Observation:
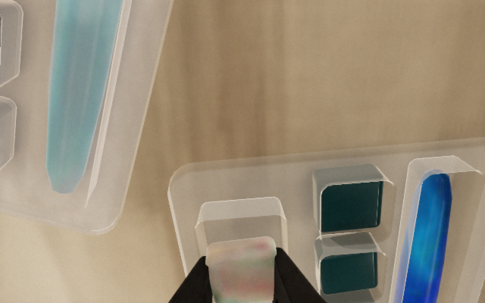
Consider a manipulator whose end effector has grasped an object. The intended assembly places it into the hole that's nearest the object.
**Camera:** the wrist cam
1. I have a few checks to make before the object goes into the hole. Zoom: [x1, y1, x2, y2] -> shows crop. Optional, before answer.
[110, 103, 310, 303]
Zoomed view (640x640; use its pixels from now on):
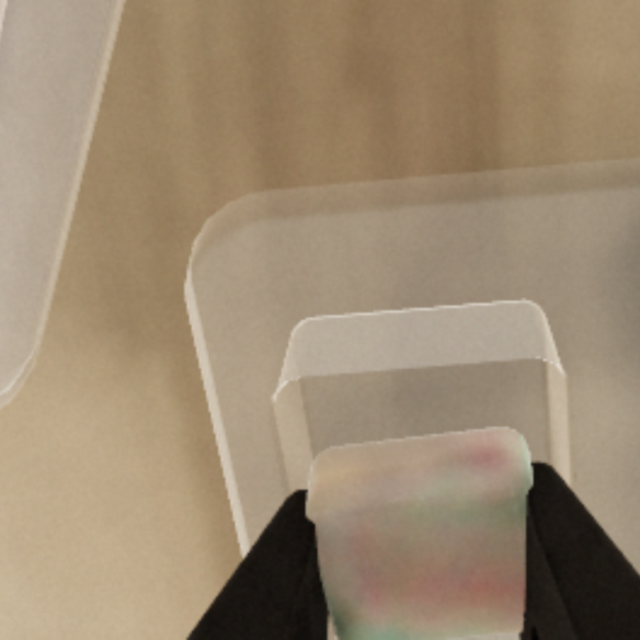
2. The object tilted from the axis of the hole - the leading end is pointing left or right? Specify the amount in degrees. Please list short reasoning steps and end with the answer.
Leading end at x=428, y=501
10 mm back along its center line: x=430, y=578
If it were straight, that would be at x=431, y=581
The difference has a component of 0.6 px left
At about 10.91 px/mm, that's 0.6 / 10.91 = 0.1 mm
Its tail end leans asin(0.1 / 10) = 1° that way, so its leading end points right
Answer: 1 degree right
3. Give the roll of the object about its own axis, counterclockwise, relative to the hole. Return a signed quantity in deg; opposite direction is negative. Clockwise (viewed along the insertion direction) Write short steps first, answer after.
Across its leading end, its midline runs from x=327, y=513 to x=531, y=489
Matched to the hole, that would run from x=326, y=509 to x=532, y=494
So it's rolled about 3° counterclockwise
Answer: 3
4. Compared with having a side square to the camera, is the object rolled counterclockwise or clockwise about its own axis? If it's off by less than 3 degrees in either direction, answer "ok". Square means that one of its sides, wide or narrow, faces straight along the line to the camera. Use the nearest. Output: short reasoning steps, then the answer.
Across its leading end, its midline runs from x=327, y=513 to x=531, y=489
Square to the camera, that would run from x=325, y=504 to x=532, y=499
So it's rolled about 7° counterclockwise
Answer: counterclockwise
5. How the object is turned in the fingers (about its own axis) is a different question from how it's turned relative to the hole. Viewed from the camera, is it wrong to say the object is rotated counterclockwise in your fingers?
No
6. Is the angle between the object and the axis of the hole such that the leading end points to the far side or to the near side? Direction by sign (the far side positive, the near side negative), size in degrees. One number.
2
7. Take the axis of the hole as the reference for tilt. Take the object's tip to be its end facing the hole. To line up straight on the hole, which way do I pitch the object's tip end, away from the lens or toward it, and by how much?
Toward the lens, 2°
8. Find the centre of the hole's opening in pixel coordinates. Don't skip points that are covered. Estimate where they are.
x=428, y=477
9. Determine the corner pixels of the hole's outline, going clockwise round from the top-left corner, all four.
x=266, y=382, x=568, y=358, x=575, y=563, x=303, y=583
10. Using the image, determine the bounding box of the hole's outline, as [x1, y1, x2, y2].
[266, 358, 575, 583]
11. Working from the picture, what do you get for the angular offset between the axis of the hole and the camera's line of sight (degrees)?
43
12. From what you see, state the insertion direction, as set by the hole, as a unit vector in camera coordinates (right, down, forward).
[-0.02, -0.45, 0.89]
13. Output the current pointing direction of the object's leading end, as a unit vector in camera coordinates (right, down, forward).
[-0.01, -0.42, 0.91]
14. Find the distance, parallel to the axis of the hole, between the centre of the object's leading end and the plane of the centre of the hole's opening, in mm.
3.1 mm
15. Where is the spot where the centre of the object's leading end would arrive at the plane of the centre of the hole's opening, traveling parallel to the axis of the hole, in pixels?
x=428, y=479
